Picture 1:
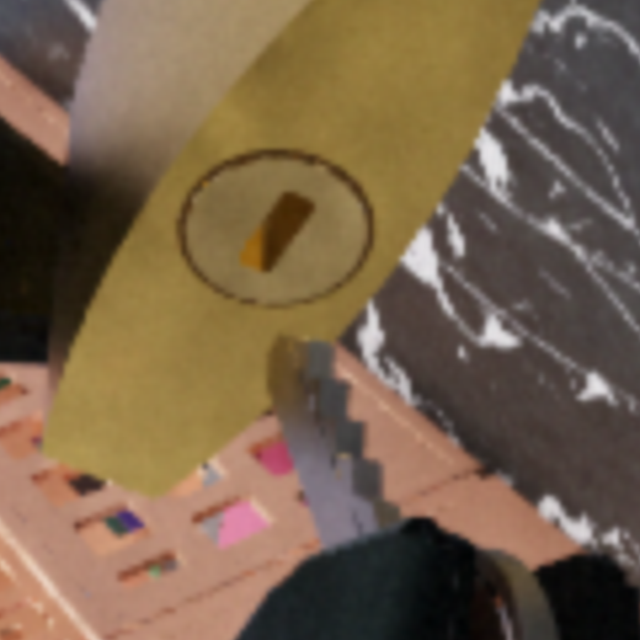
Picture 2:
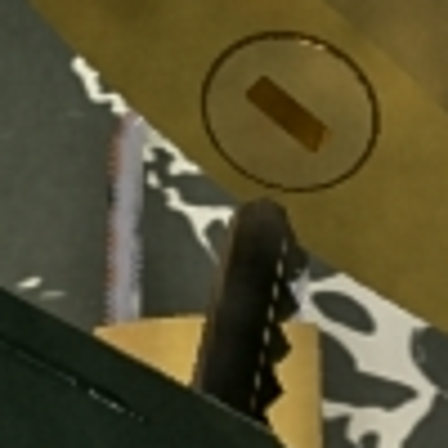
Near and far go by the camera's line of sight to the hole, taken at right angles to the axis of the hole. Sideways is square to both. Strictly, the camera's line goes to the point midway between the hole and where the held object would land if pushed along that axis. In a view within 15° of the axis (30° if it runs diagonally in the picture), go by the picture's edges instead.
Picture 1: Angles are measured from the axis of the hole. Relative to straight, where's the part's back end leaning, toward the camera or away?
It's leaning toward the camera.
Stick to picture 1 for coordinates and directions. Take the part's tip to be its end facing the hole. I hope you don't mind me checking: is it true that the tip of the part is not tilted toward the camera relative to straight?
Yes
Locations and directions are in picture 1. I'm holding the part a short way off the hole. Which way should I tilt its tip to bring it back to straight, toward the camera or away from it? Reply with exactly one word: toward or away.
toward
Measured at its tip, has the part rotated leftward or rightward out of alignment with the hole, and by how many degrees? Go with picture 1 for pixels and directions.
Leftward, 11.5°
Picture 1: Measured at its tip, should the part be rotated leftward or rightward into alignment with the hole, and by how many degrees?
Rightward, 11.5°
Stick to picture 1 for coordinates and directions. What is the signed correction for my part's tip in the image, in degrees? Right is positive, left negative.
11.5°
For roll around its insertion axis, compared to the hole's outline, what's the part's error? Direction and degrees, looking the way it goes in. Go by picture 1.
Counterclockwise 9.7°
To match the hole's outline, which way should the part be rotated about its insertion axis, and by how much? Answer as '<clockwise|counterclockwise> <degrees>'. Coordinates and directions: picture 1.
clockwise 9.7
